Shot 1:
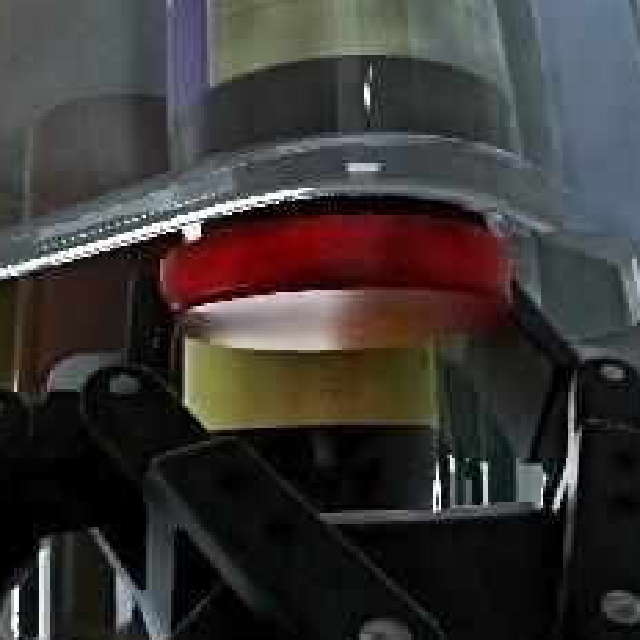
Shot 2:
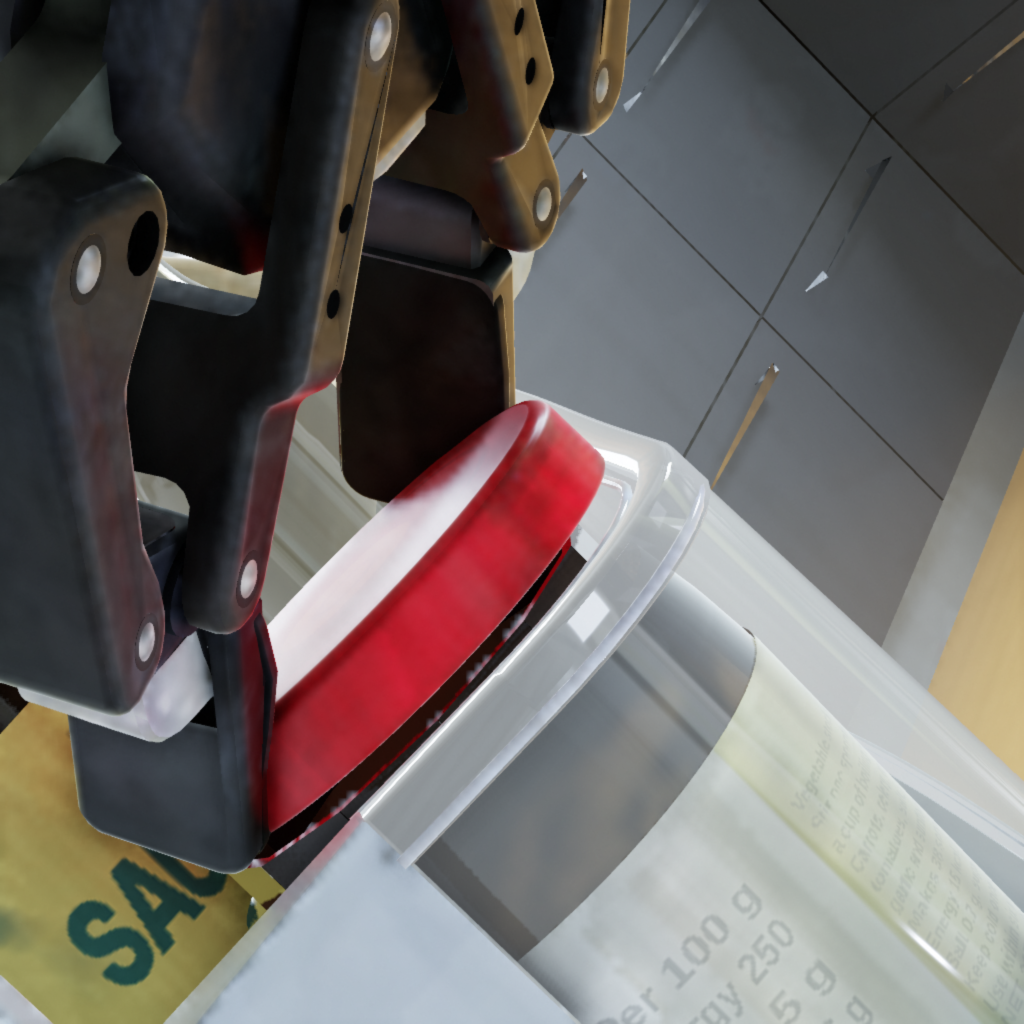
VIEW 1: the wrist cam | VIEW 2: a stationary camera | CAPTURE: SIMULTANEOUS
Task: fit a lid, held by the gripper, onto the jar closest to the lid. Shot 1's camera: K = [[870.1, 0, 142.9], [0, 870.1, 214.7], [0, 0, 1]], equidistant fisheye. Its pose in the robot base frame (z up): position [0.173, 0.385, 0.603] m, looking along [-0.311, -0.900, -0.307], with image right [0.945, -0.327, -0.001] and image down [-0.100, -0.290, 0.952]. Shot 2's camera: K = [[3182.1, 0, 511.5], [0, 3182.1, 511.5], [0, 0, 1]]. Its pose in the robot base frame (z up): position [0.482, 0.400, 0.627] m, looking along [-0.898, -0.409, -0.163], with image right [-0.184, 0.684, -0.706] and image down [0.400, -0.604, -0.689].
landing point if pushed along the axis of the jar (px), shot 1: (333, 257)
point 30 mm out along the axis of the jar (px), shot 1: (358, 421)
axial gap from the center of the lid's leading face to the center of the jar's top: 1.7 mm
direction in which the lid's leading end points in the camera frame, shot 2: [0.70, 0.70, 0.15]
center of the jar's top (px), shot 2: (396, 689)
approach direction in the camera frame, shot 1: [0.00, -0.95, 0.31]
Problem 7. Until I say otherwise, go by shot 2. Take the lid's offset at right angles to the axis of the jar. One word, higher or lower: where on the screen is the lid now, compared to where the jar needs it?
higher
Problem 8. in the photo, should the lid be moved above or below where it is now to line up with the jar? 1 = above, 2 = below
2
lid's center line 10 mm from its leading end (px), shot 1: (336, 320)
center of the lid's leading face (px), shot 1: (334, 266)
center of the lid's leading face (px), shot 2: (411, 652)
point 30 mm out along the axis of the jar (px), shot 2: (211, 512)
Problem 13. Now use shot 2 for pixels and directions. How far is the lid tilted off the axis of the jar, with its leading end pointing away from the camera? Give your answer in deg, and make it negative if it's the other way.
-1
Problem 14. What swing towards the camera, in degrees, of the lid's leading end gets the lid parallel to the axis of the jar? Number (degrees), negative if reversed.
-1
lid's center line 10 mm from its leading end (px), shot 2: (351, 592)
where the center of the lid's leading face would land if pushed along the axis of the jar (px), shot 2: (421, 661)
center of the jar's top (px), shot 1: (350, 261)
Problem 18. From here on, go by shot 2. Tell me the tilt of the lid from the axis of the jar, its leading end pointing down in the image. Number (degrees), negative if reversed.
+1
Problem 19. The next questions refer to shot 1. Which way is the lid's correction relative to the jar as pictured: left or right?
Right
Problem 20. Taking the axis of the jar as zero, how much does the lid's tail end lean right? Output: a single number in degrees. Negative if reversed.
-1
